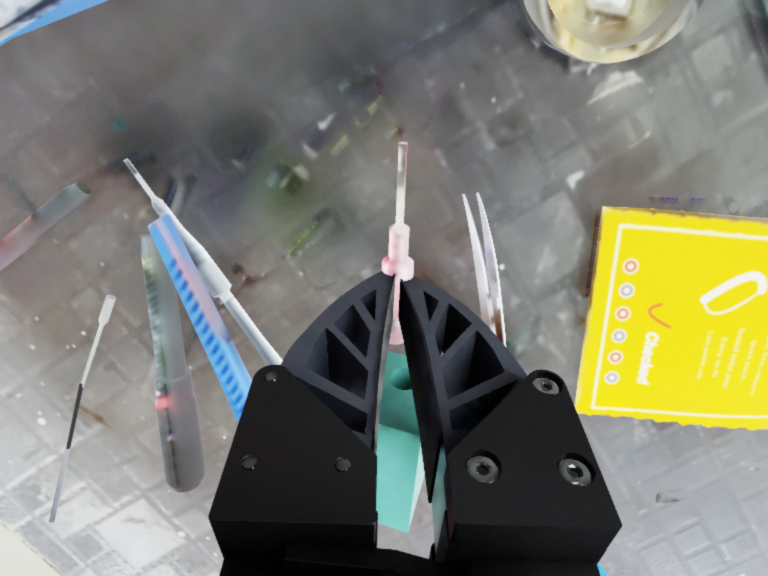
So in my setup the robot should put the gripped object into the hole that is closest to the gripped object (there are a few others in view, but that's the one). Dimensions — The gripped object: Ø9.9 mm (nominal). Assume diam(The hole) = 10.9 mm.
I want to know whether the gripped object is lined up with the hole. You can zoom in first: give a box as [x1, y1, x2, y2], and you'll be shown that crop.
[260, 200, 470, 410]
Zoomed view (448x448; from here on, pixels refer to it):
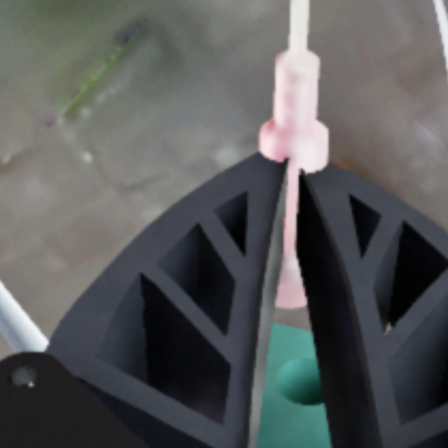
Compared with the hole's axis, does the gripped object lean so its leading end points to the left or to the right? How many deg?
Right, 1°
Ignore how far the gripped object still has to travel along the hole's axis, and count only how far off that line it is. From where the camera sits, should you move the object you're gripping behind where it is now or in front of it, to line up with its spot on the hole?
In front
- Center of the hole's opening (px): (307, 381)
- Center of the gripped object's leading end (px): (287, 288)
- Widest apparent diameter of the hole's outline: 66 px
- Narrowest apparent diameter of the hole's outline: 47 px
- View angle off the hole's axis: 45°
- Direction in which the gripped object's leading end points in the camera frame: [-0.02, 0.83, 0.55]
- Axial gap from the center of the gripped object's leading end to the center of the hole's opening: 17.3 mm
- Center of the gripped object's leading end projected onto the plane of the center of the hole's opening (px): (281, 366)
